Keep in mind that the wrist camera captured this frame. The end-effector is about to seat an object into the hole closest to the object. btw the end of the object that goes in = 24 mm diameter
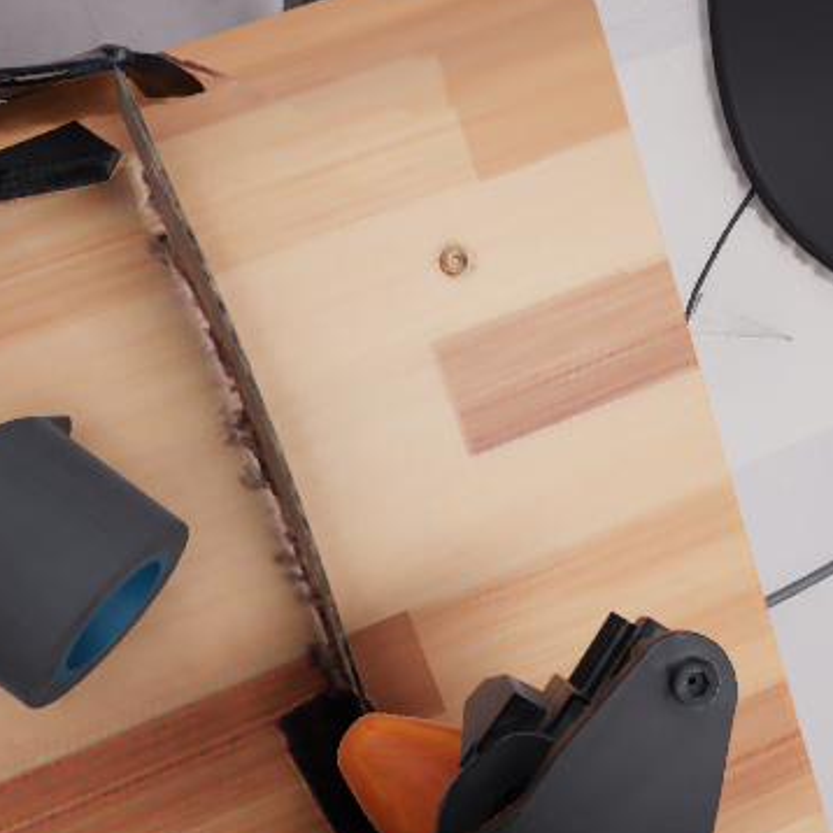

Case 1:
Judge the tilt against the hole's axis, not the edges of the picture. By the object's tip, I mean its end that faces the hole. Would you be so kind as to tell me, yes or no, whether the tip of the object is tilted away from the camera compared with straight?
Yes

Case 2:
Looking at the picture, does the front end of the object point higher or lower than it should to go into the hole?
lower

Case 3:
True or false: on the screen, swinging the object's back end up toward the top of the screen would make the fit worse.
True
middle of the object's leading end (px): (345, 732)
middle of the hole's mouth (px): (115, 615)
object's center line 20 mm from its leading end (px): (430, 789)
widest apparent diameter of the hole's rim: 141 px
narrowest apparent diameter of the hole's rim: 29 px
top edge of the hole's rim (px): (159, 562)
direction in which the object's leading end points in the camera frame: [-0.83, -0.55, 0.02]

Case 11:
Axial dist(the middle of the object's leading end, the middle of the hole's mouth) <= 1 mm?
no
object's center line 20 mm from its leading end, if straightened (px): (427, 792)
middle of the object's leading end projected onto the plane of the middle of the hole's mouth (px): (142, 582)
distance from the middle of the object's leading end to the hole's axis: 8.1 mm
